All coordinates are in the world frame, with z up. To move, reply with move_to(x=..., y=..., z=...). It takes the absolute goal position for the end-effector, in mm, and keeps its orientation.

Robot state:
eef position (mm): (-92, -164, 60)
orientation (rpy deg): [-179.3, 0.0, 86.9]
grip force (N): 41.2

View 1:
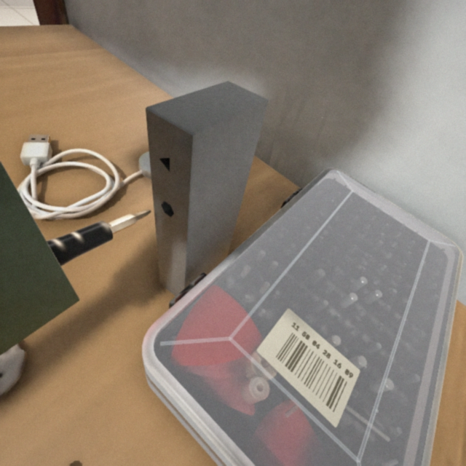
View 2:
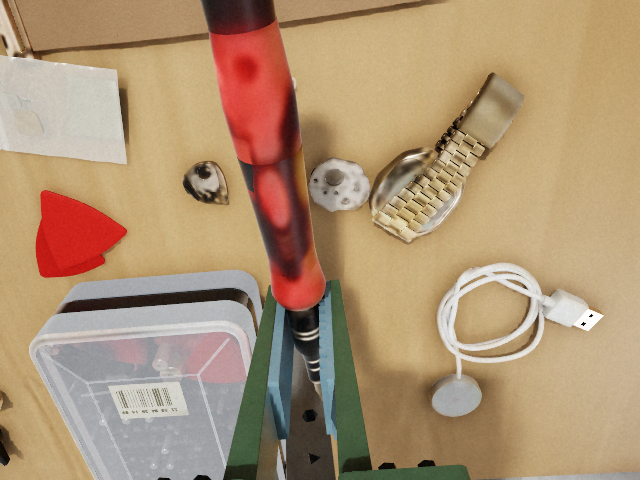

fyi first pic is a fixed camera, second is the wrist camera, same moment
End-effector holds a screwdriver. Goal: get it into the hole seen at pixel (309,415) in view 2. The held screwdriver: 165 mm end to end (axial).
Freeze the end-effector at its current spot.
move_to(x=-92, y=-164, z=60)
